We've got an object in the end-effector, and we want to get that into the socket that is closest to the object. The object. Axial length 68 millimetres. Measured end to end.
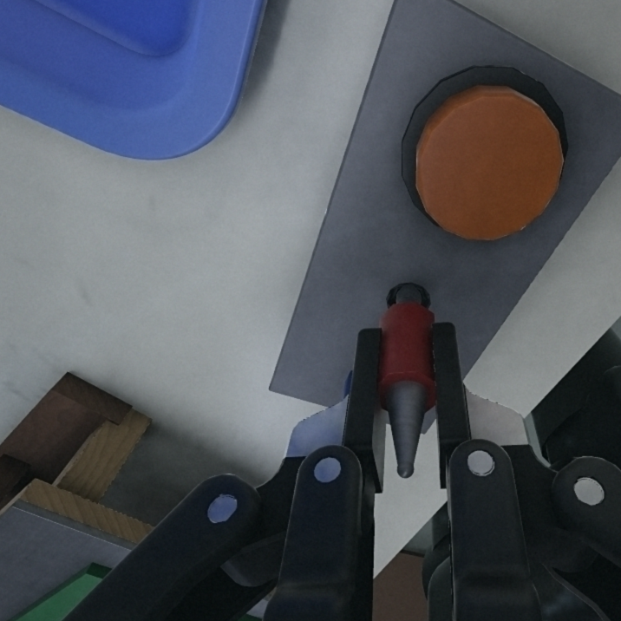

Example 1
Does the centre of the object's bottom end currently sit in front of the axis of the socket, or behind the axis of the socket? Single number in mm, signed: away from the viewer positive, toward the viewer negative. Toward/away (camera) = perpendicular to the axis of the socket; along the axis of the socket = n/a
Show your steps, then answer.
Leading end at [408, 290], socket at [408, 301]
Gap along the axis ≈ 1.2 mm
Pushed straight in, it lands at [408, 288]
Its miss has a component of 13.4 px toward the viewer
Scale that way ≈ 2.47 px/mm
Offset = 13.4 / 2.47 = 5.4 mm
Final answer: -5.4
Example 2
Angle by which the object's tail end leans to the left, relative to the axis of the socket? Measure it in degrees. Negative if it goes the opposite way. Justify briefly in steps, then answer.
Leading end at [408, 290]
50 mm back along its center line: [406, 408]
If it were straight, that would be at [404, 405]
The difference has a component of 2.6 px to the right
At about 4.23 px/mm, that's 2.6 / 4.23 = 0.6 mm
Its tail end leans asin(0.6 / 50) = 1° that way, so its leading end points to the left
Final answer: -1
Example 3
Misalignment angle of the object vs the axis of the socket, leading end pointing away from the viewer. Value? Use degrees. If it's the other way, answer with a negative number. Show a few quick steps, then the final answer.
Leading end at [408, 290]
50 mm back along its center line: [406, 408]
If it were straight, that would be at [404, 405]
The difference has a component of 2.7 px away from the viewer
At about 2.85 px/mm, that's 2.7 / 2.85 = 0.9 mm
Its tail end leans asin(0.9 / 50) = 1° that way, so its leading end points toward the viewer
Final answer: -1
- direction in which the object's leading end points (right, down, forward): [-0.01, -0.61, 0.79]
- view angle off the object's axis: 34°
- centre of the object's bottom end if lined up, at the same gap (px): [408, 303]
